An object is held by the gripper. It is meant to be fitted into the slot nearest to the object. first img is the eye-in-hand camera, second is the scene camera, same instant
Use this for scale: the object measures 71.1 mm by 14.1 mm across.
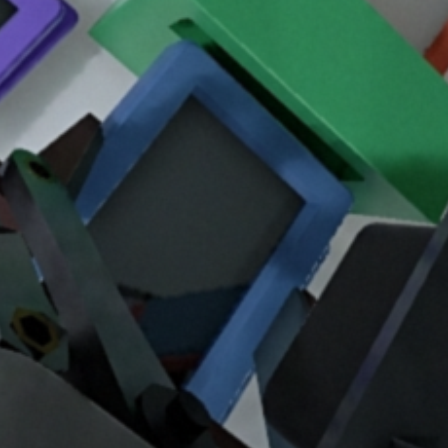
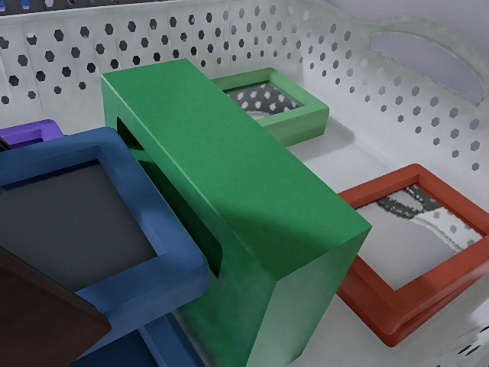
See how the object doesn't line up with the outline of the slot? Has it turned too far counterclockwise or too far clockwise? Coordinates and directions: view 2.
clockwise
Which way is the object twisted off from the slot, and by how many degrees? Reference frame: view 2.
Clockwise, 2°
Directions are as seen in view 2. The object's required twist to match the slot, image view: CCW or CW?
CCW
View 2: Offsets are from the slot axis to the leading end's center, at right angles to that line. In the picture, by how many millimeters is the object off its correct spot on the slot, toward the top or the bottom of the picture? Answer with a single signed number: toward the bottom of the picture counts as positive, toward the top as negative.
+2.5 mm
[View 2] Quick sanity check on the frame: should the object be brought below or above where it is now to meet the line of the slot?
Above
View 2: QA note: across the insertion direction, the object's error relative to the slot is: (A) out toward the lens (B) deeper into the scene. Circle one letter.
A
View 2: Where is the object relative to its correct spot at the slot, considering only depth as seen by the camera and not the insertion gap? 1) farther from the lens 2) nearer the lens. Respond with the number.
2
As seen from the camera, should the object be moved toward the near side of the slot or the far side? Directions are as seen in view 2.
far
